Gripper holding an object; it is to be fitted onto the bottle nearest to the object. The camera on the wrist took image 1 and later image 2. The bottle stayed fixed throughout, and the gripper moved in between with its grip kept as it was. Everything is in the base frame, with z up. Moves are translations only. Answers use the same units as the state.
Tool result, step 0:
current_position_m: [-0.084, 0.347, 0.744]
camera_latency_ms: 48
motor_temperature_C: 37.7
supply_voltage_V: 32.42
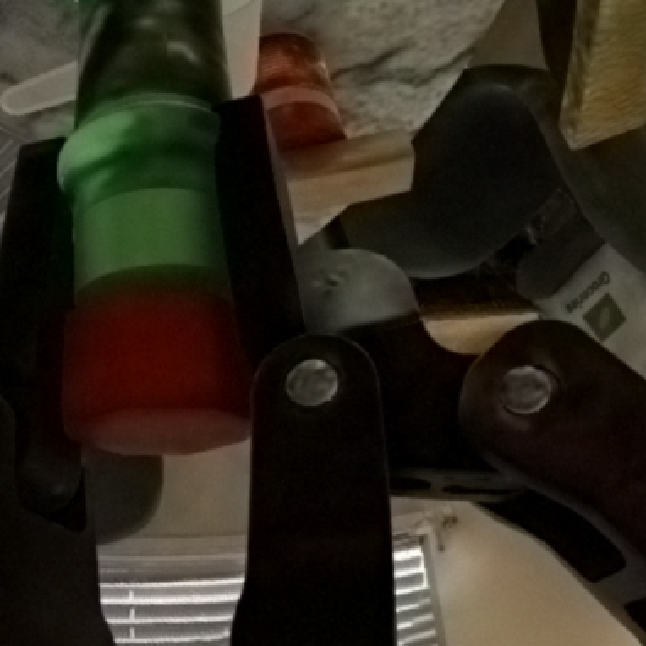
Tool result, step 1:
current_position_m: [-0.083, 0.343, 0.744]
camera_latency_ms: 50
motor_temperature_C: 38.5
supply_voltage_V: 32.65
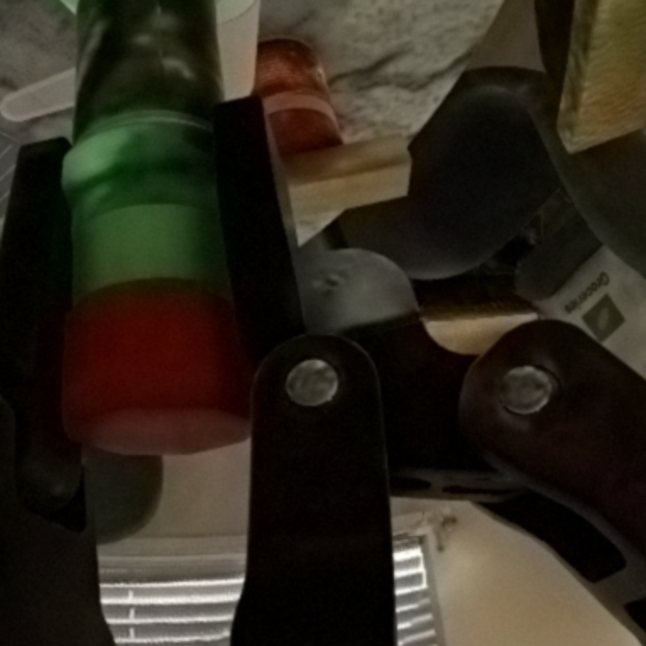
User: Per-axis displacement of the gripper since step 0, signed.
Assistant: [0.001, -0.004, 0.000]

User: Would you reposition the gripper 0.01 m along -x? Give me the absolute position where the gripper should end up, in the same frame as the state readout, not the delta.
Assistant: [-0.093, 0.343, 0.744]

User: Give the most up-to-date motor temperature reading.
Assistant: 38.5 C
